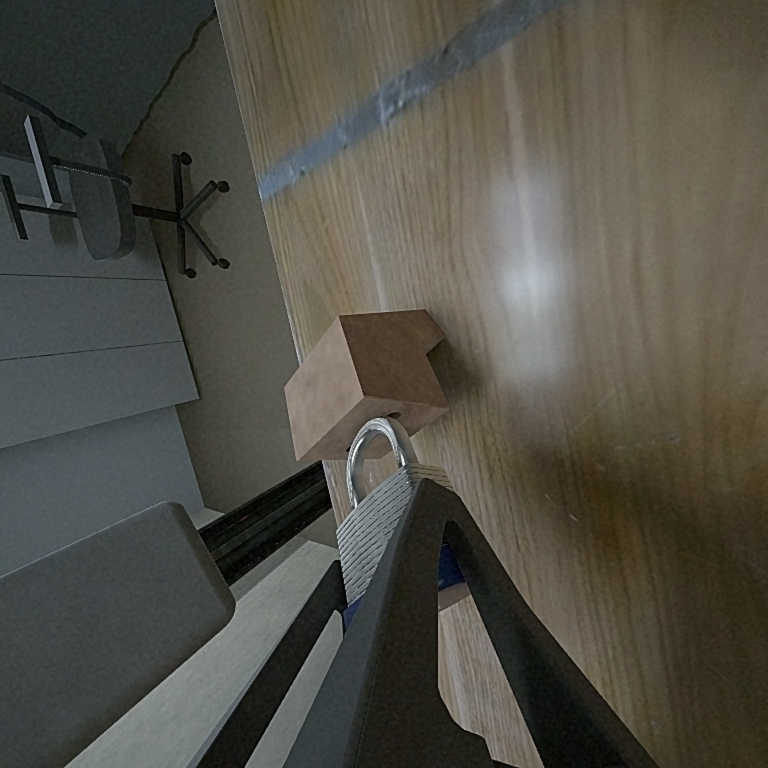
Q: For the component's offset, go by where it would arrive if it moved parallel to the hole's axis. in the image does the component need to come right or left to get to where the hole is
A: right

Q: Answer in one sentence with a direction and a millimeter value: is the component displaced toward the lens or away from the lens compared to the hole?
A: It is displaced 15.5 mm toward the lens.

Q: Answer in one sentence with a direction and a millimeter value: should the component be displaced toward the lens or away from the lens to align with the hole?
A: It should be displaced 15.5 mm away from the lens.

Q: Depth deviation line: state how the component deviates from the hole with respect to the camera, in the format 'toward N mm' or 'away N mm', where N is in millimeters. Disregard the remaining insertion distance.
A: toward 15.5 mm

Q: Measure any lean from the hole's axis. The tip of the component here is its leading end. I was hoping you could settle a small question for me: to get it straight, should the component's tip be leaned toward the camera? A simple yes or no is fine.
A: Yes

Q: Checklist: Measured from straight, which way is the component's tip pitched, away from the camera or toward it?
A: The tip is pitched 13.0° away from the camera.
